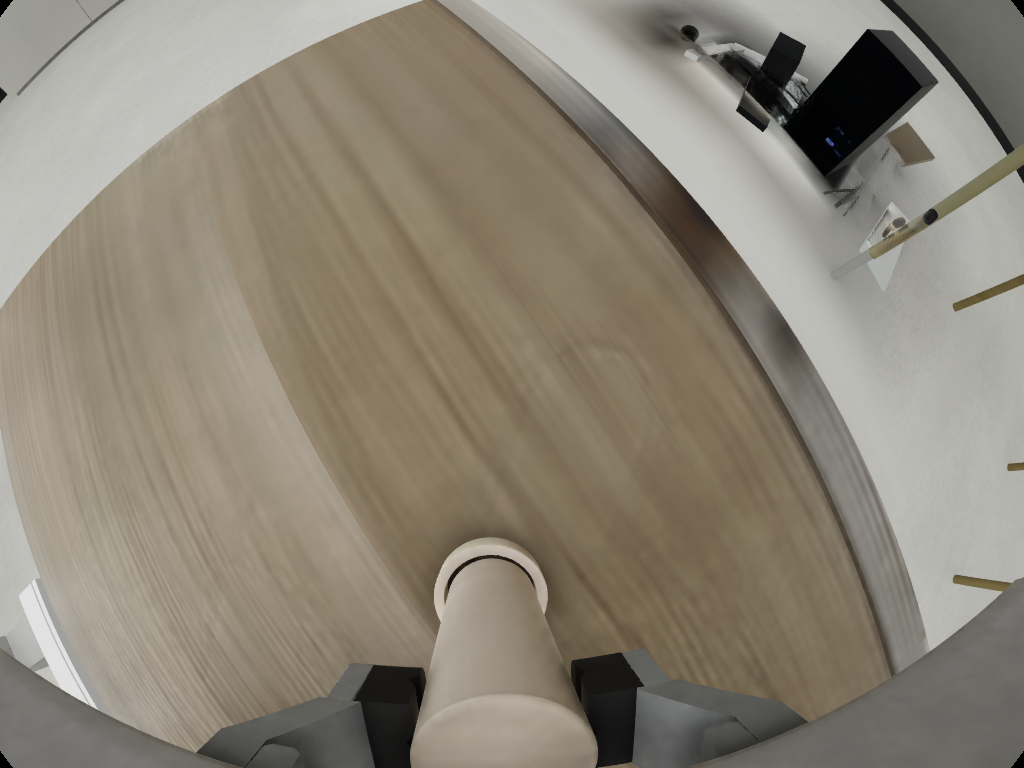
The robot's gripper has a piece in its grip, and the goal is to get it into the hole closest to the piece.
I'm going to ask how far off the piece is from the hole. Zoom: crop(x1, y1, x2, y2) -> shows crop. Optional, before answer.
crop(380, 418, 730, 768)
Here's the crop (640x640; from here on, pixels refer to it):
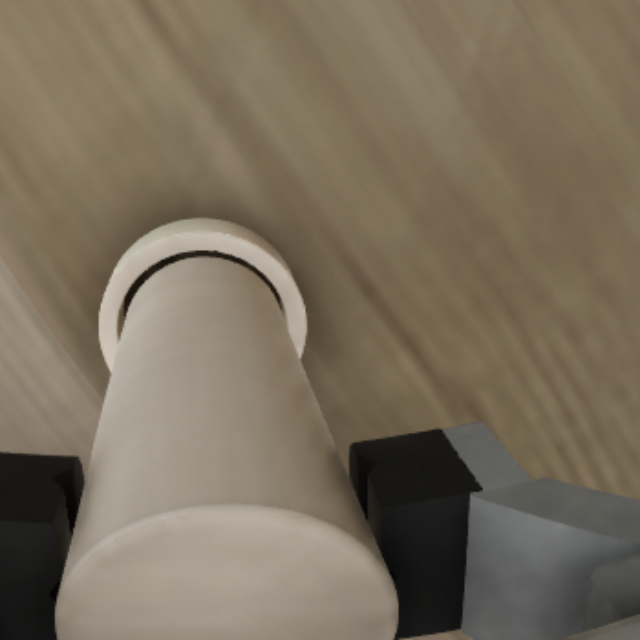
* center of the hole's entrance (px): (202, 331)
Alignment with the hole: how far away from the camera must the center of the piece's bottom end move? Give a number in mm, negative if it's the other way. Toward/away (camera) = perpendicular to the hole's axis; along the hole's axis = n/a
1.7
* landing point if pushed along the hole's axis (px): (203, 323)
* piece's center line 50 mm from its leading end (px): (210, 452)
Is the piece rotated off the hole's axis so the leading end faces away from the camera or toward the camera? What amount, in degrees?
toward, 1°
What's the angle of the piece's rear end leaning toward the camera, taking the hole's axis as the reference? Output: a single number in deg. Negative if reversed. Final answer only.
-1
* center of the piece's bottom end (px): (203, 329)
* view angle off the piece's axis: 19°
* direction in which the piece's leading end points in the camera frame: [-0.06, 0.15, 0.99]
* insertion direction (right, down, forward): [-0.06, 0.17, 0.98]
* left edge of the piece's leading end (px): (124, 330)
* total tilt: 1°
